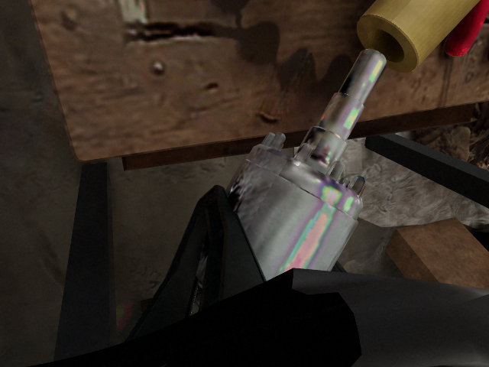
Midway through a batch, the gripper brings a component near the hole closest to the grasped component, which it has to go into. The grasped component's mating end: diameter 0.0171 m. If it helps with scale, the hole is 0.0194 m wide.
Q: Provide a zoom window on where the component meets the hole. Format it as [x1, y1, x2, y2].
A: [200, 0, 460, 260]
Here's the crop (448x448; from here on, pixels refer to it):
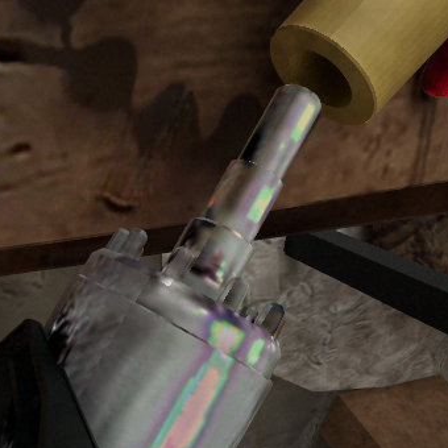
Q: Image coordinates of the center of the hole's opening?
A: (319, 79)
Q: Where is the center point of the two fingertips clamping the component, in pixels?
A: (105, 379)
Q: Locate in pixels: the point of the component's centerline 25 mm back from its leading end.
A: (248, 188)
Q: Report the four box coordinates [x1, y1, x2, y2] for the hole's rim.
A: [288, 48, 351, 107]
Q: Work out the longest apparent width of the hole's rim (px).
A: 77
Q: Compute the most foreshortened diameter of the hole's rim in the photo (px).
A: 39
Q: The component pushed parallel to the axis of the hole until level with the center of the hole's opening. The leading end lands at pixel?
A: (330, 64)
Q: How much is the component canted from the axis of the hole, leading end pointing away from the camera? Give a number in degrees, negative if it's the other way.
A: +2
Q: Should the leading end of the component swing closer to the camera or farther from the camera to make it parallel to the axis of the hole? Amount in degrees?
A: 2 degrees closer
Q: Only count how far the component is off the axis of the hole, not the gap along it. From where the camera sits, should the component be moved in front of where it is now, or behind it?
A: behind
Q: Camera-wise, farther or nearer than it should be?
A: Nearer
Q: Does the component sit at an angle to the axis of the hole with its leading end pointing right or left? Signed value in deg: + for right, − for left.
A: -14
